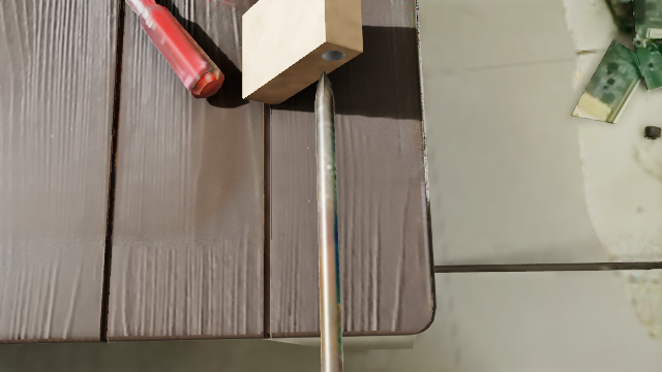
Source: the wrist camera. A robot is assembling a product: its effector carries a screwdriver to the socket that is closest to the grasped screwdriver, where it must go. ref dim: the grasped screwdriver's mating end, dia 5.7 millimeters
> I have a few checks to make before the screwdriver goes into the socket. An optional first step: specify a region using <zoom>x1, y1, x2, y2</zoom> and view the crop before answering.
<zoom>260, 0, 420, 160</zoom>
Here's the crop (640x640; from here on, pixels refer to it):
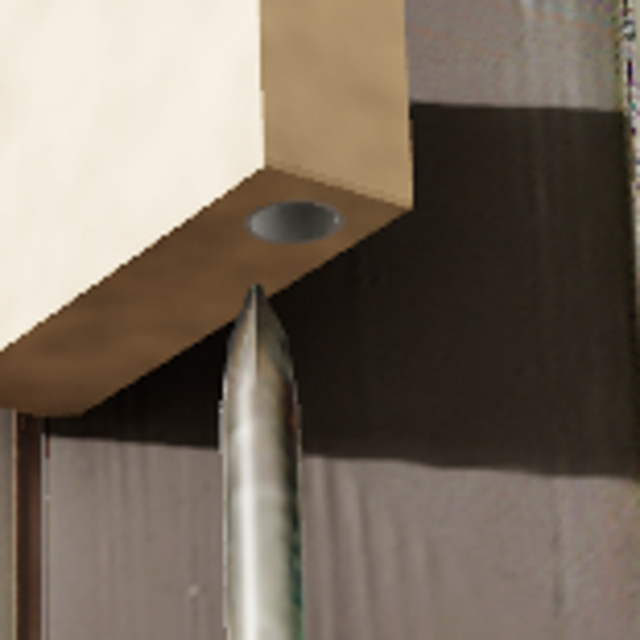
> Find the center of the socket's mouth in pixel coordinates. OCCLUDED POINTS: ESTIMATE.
[293, 222]
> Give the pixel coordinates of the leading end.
[256, 286]
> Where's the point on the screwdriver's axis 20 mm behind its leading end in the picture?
[263, 532]
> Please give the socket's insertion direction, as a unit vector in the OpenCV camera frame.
[-0.03, -0.97, 0.23]
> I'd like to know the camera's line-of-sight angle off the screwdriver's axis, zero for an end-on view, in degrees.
62°
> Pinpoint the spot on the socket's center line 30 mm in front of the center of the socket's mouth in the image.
[308, 597]
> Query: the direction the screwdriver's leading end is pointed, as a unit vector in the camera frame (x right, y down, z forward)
[-0.03, -0.95, 0.30]
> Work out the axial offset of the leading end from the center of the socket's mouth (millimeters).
5.9 mm
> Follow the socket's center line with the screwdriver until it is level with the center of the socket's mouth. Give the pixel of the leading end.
[253, 214]
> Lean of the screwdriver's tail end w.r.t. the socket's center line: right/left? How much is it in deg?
0°
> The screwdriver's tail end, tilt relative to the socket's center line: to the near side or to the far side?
Near side
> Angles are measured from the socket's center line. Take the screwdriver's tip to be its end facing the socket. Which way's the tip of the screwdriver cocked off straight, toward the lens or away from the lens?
Away
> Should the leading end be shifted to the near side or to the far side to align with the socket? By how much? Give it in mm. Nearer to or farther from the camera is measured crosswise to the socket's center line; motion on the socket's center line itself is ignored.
Far side, 1.7 mm
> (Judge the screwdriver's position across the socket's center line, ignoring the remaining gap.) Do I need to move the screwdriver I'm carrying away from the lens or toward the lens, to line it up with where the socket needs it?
I need to move it away from the lens.
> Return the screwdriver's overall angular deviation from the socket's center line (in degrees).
4°
